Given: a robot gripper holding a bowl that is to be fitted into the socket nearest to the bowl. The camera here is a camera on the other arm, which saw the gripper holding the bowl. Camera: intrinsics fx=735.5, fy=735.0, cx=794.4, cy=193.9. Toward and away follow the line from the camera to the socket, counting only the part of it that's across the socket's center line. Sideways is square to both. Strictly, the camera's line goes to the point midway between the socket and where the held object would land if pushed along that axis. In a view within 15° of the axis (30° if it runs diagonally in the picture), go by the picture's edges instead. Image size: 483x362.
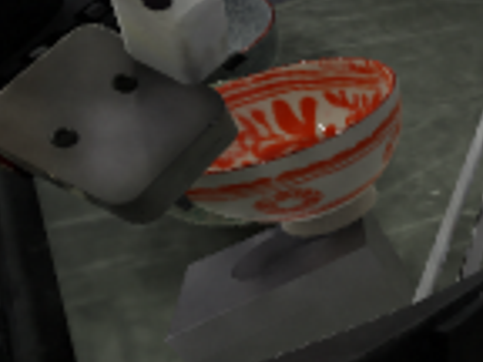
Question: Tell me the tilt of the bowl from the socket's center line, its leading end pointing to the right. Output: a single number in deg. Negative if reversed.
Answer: -4
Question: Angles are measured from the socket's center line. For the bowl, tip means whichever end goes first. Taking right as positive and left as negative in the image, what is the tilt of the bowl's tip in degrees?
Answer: -4°
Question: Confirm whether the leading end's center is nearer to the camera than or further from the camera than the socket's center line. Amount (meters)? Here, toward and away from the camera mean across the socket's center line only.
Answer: Hard to tell from this view: somewhere between 0.0070 m nearer and 0.0150 m further. A closer look or another angle would help.
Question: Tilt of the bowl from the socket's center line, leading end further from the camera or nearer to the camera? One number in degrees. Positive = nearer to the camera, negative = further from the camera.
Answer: -10
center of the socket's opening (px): x=285, y=247
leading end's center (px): x=331, y=209
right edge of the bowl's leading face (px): x=375, y=190
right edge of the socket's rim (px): x=336, y=221
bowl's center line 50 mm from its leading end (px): x=286, y=132
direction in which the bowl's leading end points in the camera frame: [0.08, 0.80, 0.59]
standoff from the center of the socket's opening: 0.0068 m
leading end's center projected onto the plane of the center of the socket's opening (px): x=338, y=219
